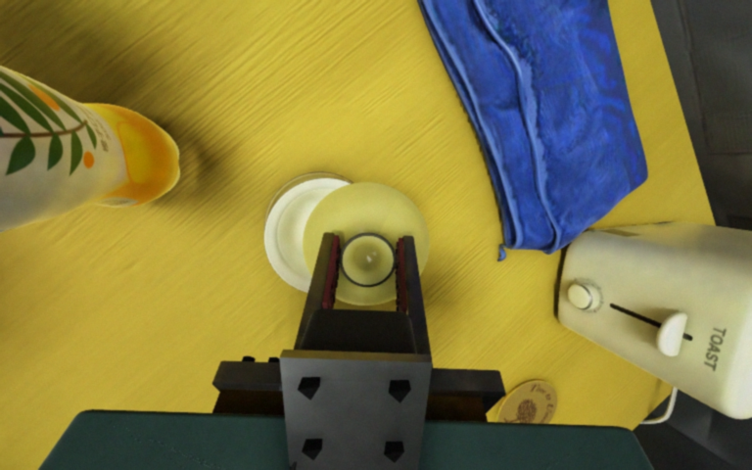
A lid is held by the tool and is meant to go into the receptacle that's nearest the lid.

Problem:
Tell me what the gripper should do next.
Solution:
Tilt the lid's back end 11.8 deg right, pivoting on its leading end. Move the lid 18.1 mm left and 6.4 mm down in the image. Then guide it straight in.
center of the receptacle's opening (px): (327, 238)
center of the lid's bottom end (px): (366, 245)
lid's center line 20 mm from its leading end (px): (367, 254)
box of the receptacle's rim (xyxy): [266, 180, 382, 291]
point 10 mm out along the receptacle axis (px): (329, 241)
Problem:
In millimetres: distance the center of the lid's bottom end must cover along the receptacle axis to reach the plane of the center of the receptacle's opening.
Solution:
Hard to tell when looking along the axis: roughly 37 to 60 mm. A side view would settle it.
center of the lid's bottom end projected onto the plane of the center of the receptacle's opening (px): (351, 229)
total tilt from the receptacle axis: 11.8 deg
